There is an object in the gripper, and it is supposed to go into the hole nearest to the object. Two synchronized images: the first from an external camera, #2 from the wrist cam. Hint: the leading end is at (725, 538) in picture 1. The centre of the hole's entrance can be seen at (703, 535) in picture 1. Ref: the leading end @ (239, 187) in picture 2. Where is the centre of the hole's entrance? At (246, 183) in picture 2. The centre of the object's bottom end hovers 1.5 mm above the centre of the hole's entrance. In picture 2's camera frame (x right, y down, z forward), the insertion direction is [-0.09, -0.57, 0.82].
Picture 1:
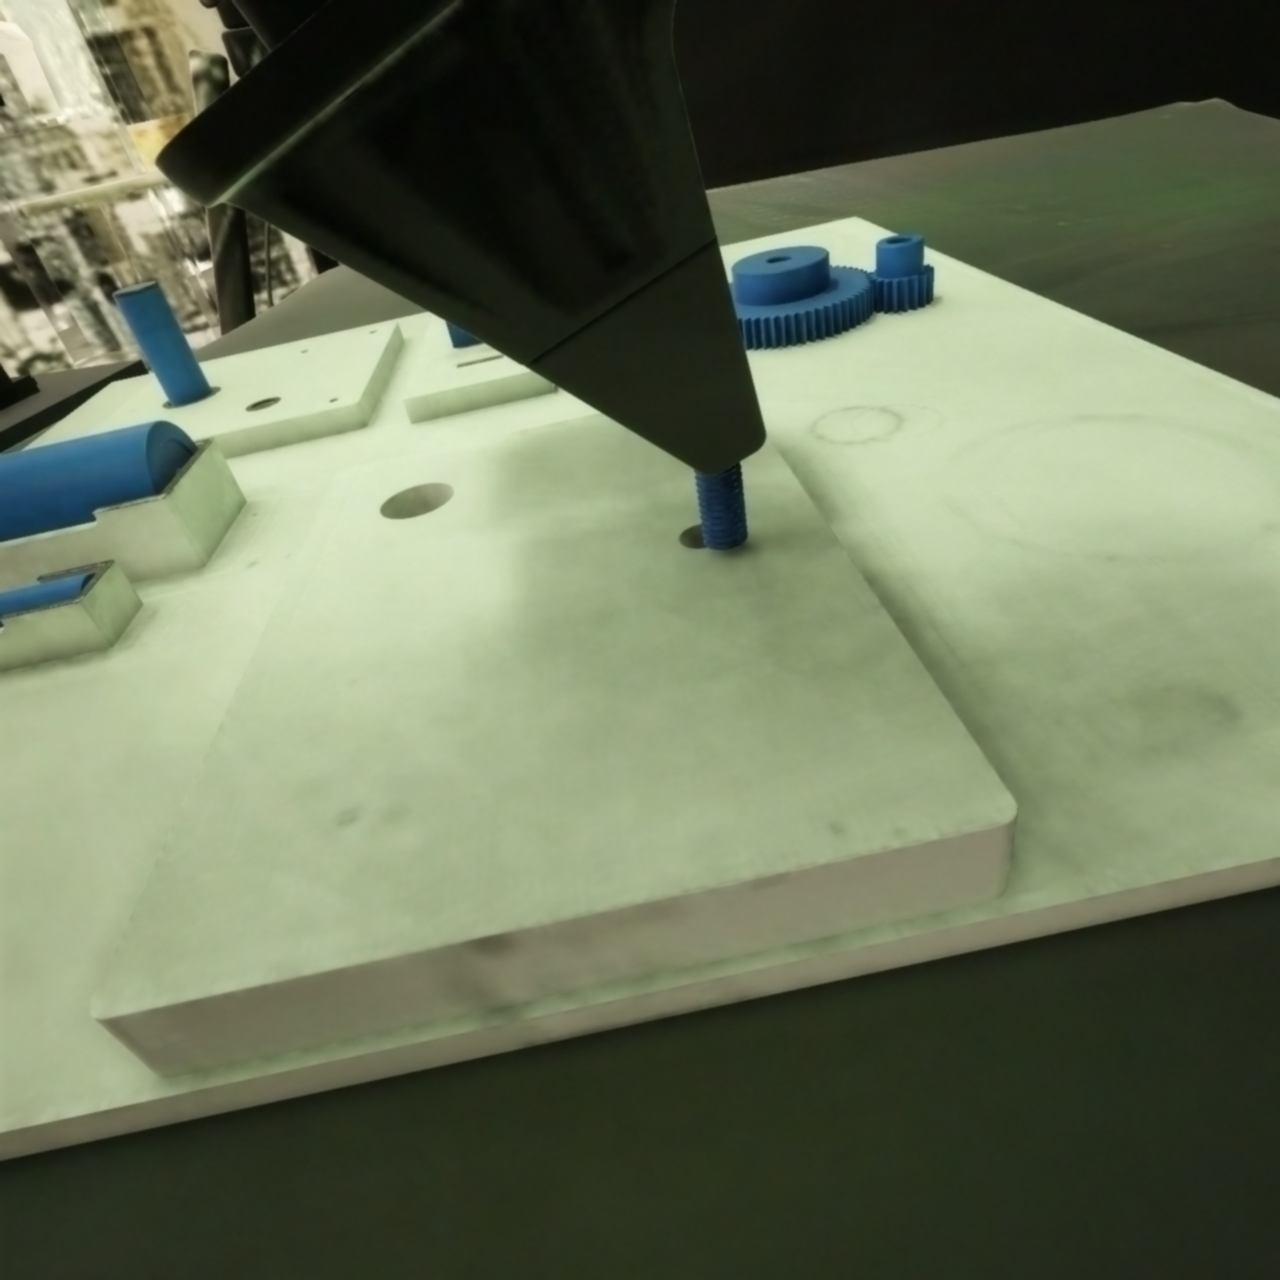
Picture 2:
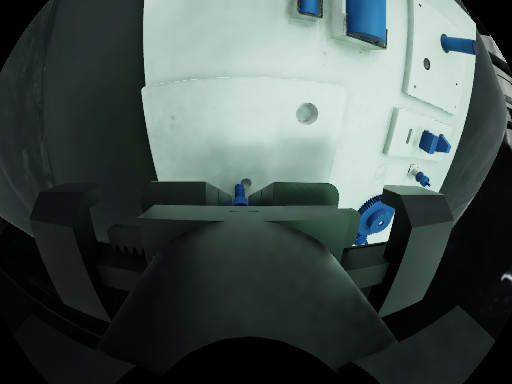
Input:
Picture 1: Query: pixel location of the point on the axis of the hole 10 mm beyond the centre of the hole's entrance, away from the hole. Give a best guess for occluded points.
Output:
(696, 486)
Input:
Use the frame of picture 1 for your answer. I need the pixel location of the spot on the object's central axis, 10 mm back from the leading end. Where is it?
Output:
(719, 487)
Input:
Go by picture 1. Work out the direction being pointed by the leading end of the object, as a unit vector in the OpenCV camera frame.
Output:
[0.16, 0.80, 0.58]
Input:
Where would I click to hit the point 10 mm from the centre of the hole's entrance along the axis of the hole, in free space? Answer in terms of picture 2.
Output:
(246, 190)
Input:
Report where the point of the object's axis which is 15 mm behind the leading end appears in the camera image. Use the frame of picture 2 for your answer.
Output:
(239, 198)
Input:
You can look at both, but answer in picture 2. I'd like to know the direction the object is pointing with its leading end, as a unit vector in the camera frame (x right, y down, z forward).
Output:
[-0.09, -0.58, 0.81]
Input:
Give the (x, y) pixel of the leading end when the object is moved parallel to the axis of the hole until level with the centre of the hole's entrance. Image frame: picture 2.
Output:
(239, 186)
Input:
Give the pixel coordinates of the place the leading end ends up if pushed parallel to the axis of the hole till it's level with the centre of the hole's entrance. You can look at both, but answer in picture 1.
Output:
(726, 546)
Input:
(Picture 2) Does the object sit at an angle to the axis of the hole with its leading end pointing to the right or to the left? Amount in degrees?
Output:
left, 0.1 degrees
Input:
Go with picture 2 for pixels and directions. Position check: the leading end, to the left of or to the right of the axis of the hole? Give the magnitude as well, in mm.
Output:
left, 5.8 mm
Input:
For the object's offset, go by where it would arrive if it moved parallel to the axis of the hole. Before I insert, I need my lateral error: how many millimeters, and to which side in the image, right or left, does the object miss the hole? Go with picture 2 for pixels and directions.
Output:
5.8 mm, left
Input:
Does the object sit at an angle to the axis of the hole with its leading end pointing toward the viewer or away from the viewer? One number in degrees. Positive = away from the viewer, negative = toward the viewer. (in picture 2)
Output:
-0.9
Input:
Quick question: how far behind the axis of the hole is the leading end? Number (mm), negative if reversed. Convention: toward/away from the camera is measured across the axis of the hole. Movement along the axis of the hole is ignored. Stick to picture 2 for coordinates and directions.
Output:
2.9
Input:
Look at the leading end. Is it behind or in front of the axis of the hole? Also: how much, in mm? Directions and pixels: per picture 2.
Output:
behind, 2.9 mm
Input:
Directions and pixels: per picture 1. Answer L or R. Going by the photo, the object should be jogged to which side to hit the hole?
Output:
L
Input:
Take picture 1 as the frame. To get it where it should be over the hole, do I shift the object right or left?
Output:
left
